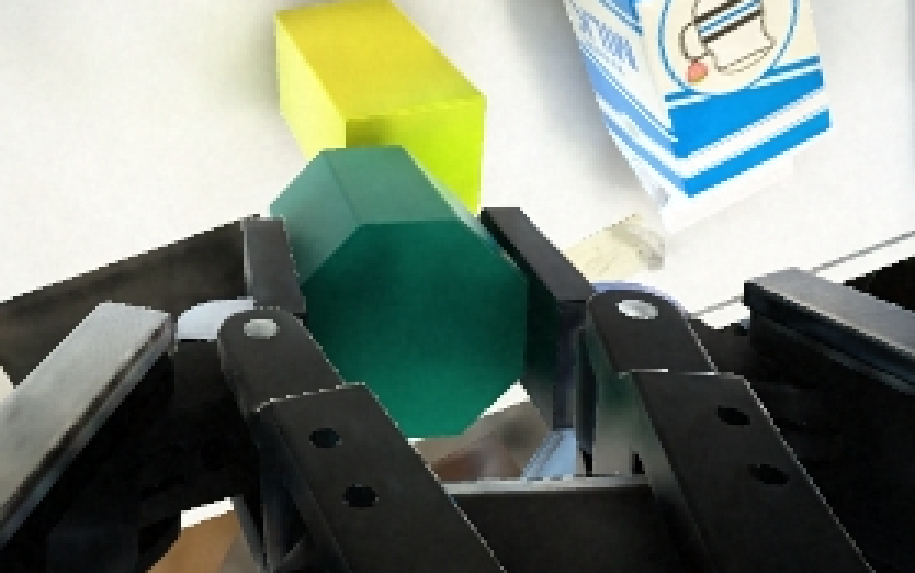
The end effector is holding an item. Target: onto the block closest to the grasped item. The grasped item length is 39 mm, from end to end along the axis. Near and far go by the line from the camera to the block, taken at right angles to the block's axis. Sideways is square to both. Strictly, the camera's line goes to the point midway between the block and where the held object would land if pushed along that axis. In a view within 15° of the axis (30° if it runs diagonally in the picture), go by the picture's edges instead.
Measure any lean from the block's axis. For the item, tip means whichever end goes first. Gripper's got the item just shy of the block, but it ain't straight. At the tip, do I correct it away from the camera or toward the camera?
Toward
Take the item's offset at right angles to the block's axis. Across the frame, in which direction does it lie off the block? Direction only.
left
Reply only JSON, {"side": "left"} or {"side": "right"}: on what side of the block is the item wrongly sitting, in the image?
{"side": "left"}
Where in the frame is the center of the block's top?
[415, 170]
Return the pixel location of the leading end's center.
[363, 237]
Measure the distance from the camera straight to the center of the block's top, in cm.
19.4 cm
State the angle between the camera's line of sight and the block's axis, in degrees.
39
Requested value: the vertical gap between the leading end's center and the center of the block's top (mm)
10.9
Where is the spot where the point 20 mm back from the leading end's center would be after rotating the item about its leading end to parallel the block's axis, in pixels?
[399, 302]
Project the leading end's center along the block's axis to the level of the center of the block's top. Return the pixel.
[346, 207]
